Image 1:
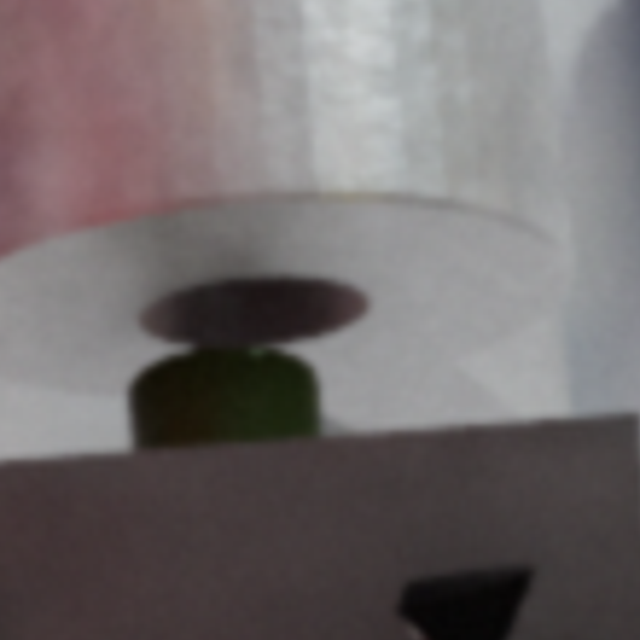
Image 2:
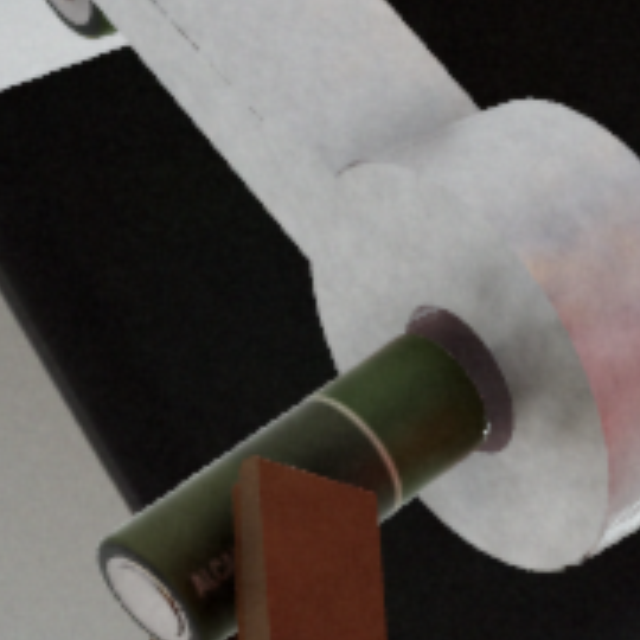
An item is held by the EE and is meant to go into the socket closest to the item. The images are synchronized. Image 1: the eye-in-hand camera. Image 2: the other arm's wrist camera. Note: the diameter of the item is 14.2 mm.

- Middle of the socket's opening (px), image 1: (254, 314)
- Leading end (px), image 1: (221, 362)
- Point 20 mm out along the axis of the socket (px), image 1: (275, 575)
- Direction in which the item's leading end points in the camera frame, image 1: [-0.10, -0.93, 0.35]
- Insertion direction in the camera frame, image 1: [-0.09, -0.97, 0.24]
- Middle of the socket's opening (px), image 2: (459, 381)
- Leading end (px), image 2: (450, 385)
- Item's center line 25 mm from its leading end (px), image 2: (308, 487)
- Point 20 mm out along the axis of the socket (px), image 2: (337, 441)
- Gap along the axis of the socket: 3.5 mm
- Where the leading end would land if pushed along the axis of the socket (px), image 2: (470, 374)
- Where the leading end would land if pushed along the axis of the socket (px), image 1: (217, 317)
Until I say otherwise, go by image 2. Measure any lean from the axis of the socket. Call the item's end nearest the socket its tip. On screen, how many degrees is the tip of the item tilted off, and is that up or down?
6°, up
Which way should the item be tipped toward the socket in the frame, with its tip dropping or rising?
dropping
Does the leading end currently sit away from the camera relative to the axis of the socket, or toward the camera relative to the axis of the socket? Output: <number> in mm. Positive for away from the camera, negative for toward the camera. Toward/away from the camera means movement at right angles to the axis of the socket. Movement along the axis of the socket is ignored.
-2.7
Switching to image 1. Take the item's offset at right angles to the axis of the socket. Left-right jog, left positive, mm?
-2.7 mm
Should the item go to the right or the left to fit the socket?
It should go to the right.
